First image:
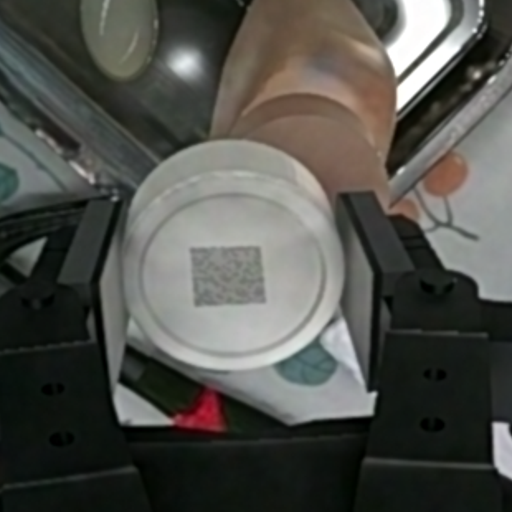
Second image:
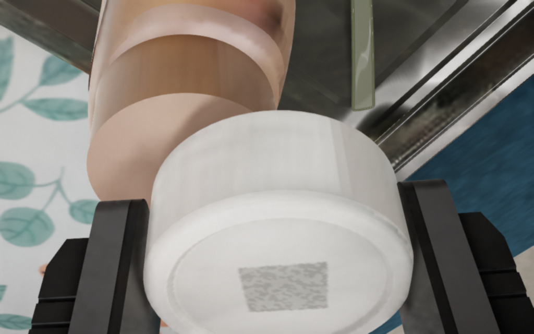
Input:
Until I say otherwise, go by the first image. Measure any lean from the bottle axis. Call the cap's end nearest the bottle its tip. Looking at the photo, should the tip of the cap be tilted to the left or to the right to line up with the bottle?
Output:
To the right.
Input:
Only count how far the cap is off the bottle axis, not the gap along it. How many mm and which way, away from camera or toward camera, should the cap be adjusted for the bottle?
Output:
2.9 mm toward the camera.
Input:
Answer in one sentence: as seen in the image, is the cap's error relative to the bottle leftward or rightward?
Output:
Its error is leftward.
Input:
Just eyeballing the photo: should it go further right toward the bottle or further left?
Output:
It should go further right.
